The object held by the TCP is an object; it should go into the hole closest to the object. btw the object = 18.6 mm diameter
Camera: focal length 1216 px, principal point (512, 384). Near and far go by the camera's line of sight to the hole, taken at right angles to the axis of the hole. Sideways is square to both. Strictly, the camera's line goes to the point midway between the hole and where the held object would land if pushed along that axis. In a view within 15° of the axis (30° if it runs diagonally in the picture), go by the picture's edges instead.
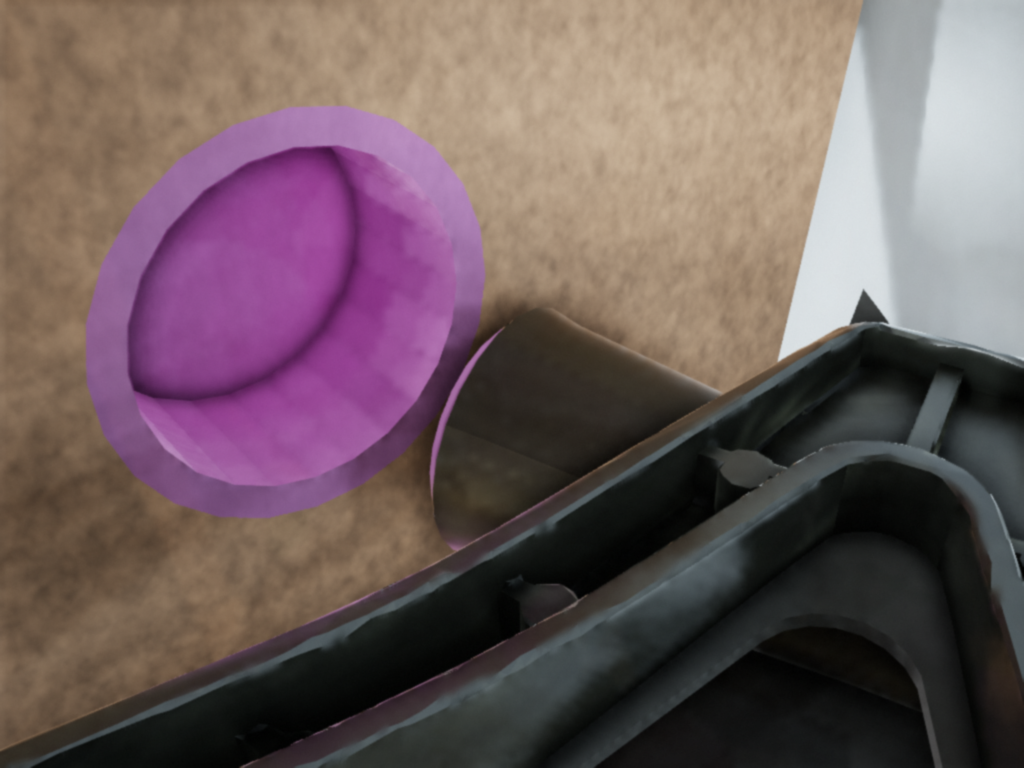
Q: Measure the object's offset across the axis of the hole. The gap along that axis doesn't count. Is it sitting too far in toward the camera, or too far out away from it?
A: Too far out away from it
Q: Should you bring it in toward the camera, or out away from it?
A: In toward the camera
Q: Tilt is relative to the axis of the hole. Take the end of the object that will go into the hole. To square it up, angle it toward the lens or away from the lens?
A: Away from the lens
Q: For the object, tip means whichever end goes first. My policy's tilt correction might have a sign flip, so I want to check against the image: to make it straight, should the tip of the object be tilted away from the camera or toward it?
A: The tip should be tilted away from the camera.
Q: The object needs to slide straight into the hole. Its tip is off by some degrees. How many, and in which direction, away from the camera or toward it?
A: 17 degrees, toward the camera.
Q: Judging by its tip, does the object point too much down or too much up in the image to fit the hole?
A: down
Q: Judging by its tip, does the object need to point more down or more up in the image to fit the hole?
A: up
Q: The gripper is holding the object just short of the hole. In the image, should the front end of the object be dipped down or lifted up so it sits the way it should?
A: up
